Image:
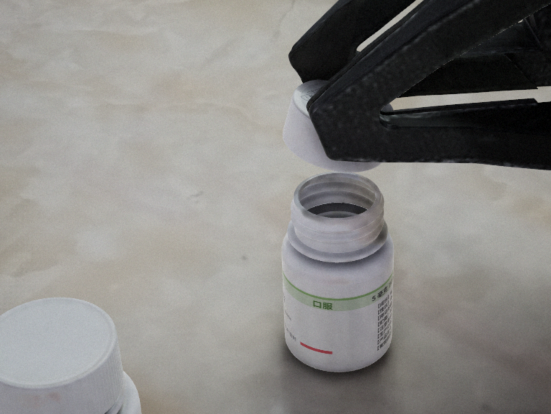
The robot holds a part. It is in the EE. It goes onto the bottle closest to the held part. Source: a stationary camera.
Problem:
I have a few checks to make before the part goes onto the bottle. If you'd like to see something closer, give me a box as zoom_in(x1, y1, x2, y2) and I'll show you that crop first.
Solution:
zoom_in(250, 90, 430, 270)
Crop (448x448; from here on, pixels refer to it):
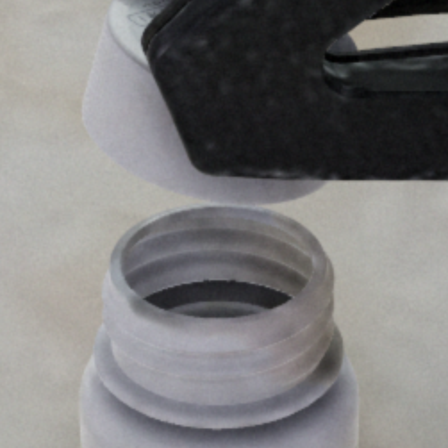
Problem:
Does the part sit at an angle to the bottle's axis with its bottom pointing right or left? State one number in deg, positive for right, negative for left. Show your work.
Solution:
Bottom at (211, 134)
10 mm back along its center line: (231, 46)
If it were straight, that would be at (210, 47)
The difference has a component of 21.3 px right
At about 10.3 px/mm, that's 21.3 / 10.3 = 2.1 mm
Its tail end leans asin(2.1 / 10) = 12° that way, so its bottom points left
Final answer: -12
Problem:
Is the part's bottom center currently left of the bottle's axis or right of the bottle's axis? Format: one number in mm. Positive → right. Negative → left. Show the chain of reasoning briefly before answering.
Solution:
Bottom at (211, 134), bottle at (218, 260)
Gap along the axis ≈ 13.5 mm
Pushed straight on, it lands at (212, 246)
Its miss has a component of 6.3 px left
Scale that way ≈ 9.9 px/mm
Offset = 6.3 / 9.9 = 0.6 mm
Final answer: -0.6
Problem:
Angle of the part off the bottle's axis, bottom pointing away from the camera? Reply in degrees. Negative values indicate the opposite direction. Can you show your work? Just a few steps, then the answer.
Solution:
If it were straight, the part would be seen about 58° from end-on
It's seen about 61° from end-on
Its tail end leans 61 - 58 = 3° away from the camera, so its bottom points toward the camera
Final answer: -3
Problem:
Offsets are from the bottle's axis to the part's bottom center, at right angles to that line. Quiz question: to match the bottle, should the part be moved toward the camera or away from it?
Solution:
Toward it
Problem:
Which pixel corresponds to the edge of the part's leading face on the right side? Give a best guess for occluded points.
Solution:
(340, 156)
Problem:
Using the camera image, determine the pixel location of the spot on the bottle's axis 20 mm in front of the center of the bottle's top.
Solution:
(217, 90)
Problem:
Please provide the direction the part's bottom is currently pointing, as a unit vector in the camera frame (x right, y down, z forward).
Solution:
[-0.17, 0.82, 0.54]
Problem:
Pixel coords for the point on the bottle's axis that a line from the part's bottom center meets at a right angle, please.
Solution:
(217, 147)
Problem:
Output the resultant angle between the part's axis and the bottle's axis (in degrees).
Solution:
12
